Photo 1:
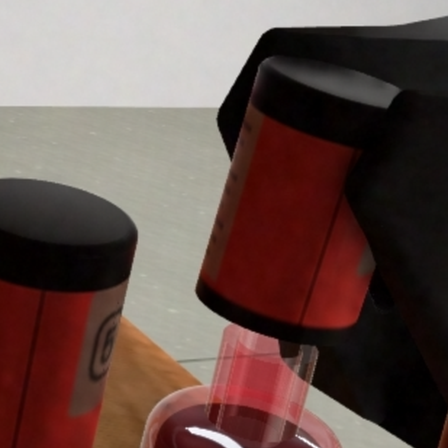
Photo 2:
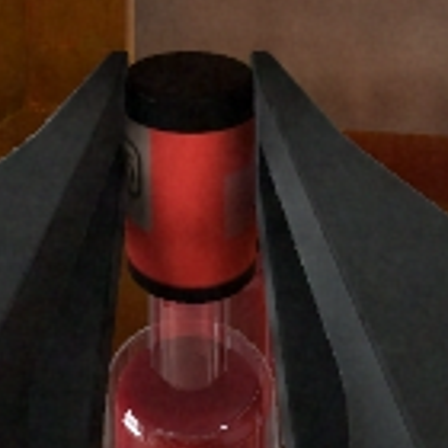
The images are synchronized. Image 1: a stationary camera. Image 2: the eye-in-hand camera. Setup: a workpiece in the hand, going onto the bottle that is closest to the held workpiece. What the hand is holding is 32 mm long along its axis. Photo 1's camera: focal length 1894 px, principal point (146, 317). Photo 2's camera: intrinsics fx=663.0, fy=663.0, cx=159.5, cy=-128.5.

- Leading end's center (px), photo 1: (273, 310)
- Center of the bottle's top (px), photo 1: (270, 342)
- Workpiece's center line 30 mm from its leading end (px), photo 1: (340, 95)
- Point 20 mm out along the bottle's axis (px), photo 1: (304, 203)
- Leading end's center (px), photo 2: (191, 258)
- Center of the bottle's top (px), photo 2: (188, 286)
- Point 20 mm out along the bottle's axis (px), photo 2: (187, 164)
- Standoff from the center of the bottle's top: 4.5 mm
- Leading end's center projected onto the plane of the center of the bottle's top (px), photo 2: (191, 285)
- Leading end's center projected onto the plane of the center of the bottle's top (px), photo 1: (266, 341)

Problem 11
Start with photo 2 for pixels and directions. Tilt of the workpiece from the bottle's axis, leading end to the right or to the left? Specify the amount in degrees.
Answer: 0 degrees

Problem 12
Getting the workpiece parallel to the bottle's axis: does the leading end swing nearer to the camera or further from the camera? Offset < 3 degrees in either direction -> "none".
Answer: Nearer

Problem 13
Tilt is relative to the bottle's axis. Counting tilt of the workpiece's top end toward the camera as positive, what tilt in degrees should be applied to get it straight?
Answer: -6°

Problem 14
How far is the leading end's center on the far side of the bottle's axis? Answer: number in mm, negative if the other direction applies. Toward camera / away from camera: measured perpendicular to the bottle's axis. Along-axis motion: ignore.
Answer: 0.3

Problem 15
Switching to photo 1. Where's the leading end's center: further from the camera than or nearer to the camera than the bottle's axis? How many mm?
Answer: Further, 0.1 mm
